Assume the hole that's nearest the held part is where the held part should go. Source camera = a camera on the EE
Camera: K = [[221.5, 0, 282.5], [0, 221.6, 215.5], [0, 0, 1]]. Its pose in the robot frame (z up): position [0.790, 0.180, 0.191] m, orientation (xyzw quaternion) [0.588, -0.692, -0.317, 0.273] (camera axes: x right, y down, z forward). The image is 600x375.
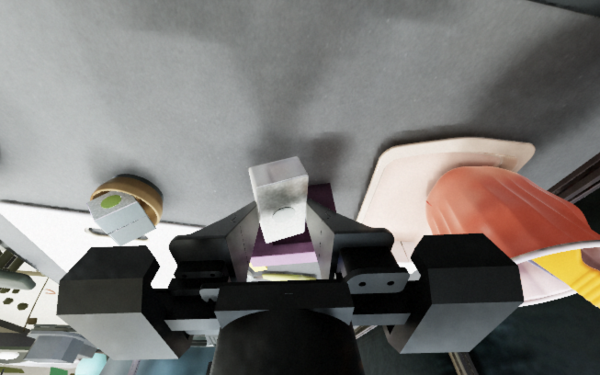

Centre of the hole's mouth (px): x=290, y=232
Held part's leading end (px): x=282, y=229
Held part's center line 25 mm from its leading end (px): x=280, y=212
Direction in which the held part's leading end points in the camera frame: [0.04, 0.59, 0.80]
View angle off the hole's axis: 37°
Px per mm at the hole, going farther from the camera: 0.8
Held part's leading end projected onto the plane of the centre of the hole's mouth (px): x=284, y=236

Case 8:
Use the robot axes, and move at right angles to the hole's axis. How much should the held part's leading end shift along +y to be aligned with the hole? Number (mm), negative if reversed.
-7

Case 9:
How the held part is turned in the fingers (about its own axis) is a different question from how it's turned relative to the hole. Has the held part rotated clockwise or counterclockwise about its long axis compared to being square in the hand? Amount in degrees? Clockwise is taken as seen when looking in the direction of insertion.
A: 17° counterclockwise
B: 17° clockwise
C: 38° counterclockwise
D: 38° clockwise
A

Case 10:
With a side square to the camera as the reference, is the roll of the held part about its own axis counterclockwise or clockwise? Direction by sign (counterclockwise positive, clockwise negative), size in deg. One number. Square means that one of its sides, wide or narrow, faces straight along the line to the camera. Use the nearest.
14

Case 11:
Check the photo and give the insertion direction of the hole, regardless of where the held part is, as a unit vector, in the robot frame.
[-1.00, 0.00, 0.00]

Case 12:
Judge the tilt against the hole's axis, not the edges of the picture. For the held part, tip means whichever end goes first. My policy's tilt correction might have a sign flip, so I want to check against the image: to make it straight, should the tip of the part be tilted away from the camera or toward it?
The tip should be tilted toward the camera.

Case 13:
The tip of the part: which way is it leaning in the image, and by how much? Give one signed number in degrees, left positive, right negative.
6°

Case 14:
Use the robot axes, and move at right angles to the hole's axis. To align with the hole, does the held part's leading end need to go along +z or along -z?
-z

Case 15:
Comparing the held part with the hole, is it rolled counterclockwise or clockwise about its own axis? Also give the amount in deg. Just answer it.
17° counterclockwise

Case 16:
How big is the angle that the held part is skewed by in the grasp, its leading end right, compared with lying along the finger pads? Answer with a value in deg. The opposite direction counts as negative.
0

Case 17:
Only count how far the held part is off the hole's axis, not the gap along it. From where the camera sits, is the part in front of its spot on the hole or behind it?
in front

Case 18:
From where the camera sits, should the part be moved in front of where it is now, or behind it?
behind

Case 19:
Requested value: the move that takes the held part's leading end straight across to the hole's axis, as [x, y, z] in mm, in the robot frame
[0.0, -6.6, -4.4]
